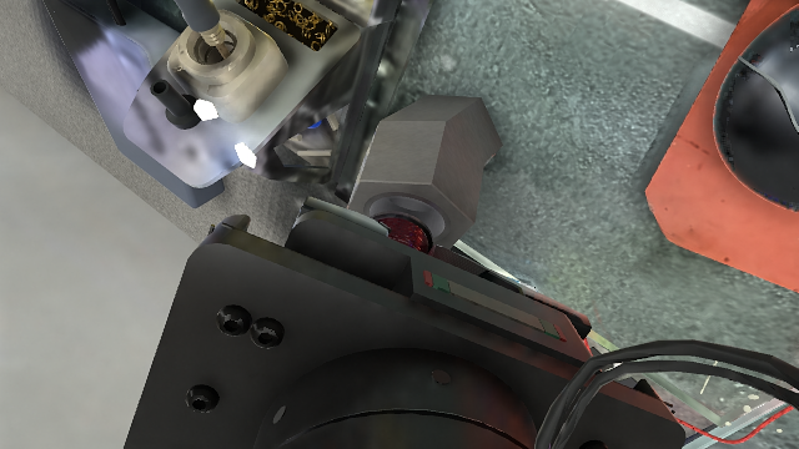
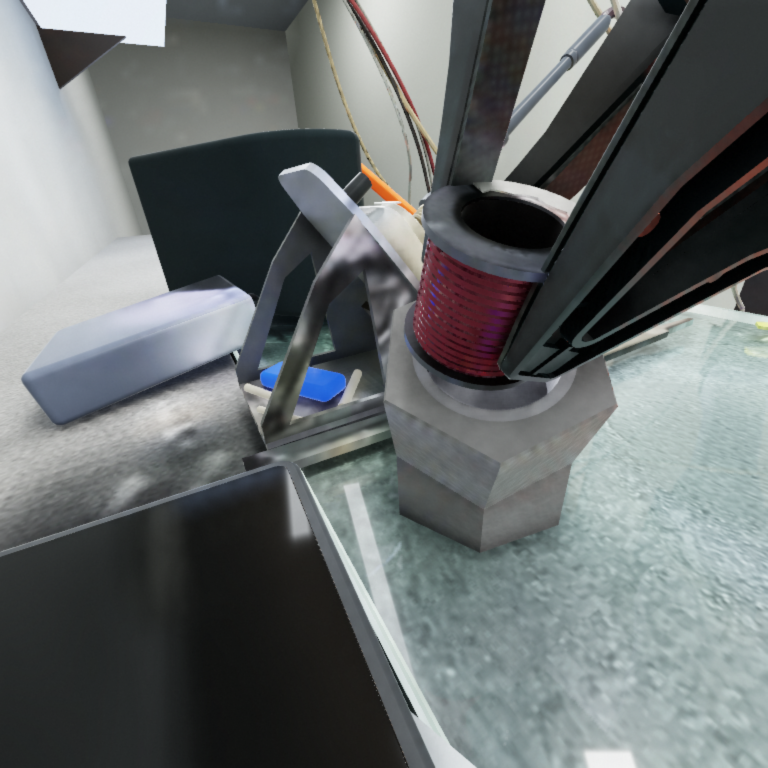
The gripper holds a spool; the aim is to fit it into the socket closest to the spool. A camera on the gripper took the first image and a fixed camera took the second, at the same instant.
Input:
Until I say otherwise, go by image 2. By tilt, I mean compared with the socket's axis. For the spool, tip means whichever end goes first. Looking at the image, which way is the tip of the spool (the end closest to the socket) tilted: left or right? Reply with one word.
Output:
left
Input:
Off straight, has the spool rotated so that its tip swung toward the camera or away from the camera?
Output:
Toward the camera
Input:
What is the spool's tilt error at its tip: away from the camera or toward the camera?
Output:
The tip is off by 9.7° toward the camera.
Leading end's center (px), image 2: (472, 336)
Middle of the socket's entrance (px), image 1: (406, 219)
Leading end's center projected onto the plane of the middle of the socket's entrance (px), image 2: (470, 356)
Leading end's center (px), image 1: (396, 238)
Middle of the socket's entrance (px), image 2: (491, 350)
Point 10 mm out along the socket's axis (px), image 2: (497, 321)
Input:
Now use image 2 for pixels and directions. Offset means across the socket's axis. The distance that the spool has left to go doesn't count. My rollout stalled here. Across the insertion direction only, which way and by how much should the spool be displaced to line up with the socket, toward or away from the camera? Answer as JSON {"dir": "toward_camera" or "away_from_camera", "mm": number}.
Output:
{"dir": "away_from_camera", "mm": 2.3}
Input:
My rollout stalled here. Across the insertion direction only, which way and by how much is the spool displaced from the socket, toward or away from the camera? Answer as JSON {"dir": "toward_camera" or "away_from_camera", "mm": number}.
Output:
{"dir": "toward_camera", "mm": 2.3}
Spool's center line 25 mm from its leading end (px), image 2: (511, 226)
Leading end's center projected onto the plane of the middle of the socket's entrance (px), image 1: (400, 224)
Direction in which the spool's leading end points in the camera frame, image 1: [0.16, -0.69, 0.71]
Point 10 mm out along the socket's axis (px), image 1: (401, 239)
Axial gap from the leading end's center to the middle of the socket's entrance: 7.1 mm
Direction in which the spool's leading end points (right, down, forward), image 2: [-0.08, 0.64, 0.76]
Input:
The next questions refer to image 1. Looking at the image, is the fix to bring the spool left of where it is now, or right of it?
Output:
The fix is to bring it right.
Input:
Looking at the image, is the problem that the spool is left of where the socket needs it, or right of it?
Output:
It's left of it.
